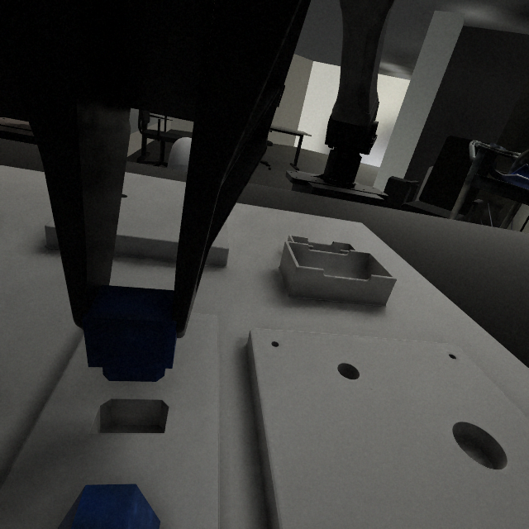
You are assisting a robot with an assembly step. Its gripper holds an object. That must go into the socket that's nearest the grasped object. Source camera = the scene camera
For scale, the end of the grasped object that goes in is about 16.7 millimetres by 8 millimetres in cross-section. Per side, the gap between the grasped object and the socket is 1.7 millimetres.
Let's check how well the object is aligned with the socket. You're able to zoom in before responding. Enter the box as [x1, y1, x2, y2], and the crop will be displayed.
[30, 210, 250, 430]
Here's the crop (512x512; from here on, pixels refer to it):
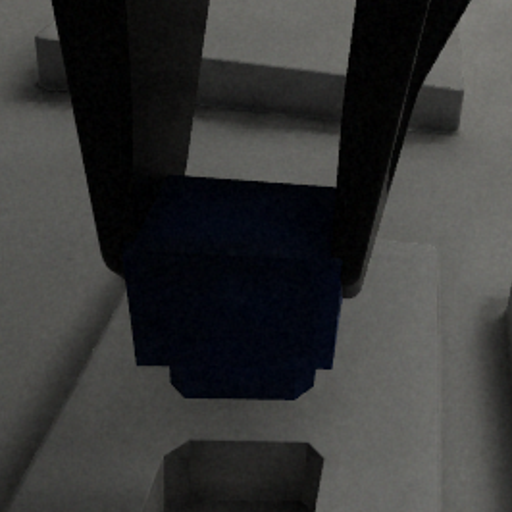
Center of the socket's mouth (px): [239, 478]
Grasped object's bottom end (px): [246, 372]
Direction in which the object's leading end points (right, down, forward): [-0.21, 0.82, 0.53]
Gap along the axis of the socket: 14.5 mm
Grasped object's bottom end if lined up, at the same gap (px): [241, 396]
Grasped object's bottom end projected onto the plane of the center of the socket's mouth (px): [243, 453]
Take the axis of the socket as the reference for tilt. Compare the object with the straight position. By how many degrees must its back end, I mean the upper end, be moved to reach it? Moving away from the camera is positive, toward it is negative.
+6°
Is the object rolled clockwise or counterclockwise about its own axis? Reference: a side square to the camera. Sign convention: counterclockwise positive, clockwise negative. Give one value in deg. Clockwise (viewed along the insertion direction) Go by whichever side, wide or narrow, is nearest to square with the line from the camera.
-11
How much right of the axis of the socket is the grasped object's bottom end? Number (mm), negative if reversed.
+0.4
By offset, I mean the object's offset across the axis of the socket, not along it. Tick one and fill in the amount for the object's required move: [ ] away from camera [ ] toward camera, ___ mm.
Toward camera, 3.8 mm
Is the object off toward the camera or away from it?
away
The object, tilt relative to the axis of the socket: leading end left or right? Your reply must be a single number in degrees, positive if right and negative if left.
+1
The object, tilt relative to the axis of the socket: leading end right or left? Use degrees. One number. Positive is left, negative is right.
-1
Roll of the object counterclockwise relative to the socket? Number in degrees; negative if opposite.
+1
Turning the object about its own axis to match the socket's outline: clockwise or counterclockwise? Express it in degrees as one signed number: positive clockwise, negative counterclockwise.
+1
